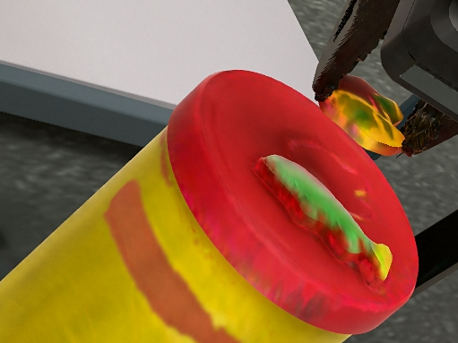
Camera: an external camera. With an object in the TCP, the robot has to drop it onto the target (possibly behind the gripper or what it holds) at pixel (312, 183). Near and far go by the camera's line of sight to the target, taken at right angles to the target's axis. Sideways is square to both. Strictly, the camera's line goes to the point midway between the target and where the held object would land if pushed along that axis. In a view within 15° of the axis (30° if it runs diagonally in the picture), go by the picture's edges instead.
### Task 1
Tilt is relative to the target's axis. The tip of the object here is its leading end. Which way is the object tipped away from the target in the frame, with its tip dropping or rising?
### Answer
dropping
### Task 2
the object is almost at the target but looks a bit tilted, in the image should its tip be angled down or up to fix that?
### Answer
its tip should be angled up.
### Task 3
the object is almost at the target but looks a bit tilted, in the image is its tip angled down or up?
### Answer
its tip is angled down.
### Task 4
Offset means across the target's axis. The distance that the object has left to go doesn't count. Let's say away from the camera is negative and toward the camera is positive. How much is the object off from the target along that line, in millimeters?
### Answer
-6 mm
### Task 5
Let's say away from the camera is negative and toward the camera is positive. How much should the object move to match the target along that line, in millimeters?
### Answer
+6 mm
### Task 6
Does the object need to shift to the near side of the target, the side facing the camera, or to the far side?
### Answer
near
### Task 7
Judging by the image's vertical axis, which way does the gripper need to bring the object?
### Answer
Down
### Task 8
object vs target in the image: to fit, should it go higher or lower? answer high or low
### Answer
low
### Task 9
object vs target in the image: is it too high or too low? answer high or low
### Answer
high
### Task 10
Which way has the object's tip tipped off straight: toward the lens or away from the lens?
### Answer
Away from the lens, by 3°.
